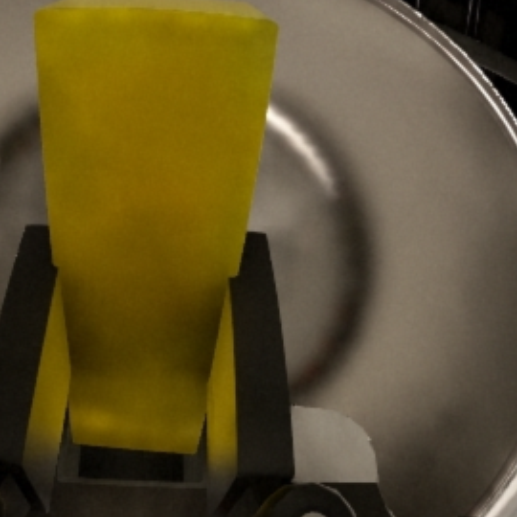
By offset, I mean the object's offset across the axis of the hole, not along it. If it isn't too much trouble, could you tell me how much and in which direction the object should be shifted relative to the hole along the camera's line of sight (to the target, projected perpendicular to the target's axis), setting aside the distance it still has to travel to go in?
2.0 mm toward the camera
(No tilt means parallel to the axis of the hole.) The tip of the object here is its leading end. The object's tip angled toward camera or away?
toward
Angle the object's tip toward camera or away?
away
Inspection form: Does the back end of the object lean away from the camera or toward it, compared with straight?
The back end leans 10° away from the camera.
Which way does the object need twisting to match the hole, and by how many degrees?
Counterclockwise, 3°
